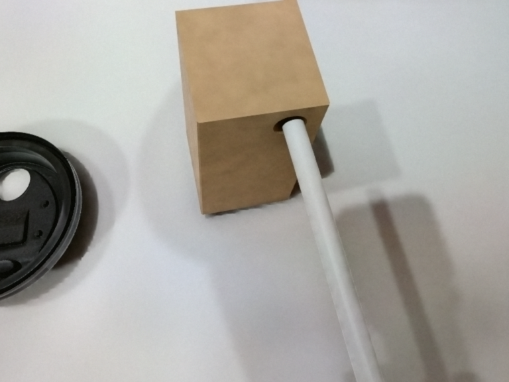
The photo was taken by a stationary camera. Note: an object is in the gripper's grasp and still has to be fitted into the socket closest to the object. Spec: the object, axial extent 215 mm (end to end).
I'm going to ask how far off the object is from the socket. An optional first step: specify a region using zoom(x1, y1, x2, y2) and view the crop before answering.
zoom(220, 90, 330, 200)
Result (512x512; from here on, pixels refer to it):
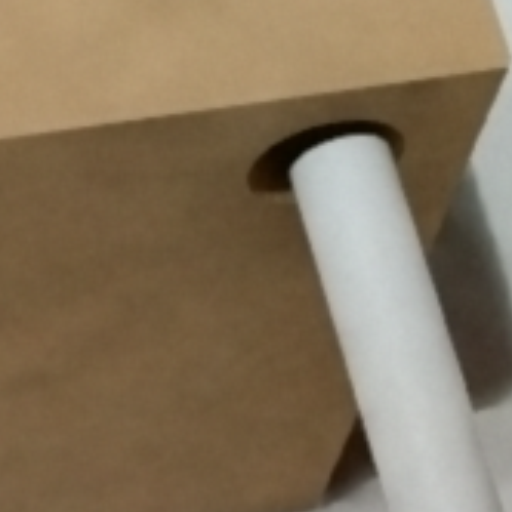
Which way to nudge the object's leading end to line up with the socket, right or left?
Left
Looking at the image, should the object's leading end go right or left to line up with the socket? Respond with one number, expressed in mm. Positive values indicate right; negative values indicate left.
-1
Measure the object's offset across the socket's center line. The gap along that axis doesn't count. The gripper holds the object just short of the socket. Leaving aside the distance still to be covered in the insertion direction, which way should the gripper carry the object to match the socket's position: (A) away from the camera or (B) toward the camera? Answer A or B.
A
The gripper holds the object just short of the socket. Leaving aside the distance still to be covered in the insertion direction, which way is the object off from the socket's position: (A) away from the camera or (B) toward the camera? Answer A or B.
B
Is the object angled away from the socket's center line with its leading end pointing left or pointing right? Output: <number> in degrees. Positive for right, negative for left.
0
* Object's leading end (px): (339, 162)
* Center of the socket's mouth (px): (326, 163)
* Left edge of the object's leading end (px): (290, 177)
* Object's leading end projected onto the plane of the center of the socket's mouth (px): (333, 141)
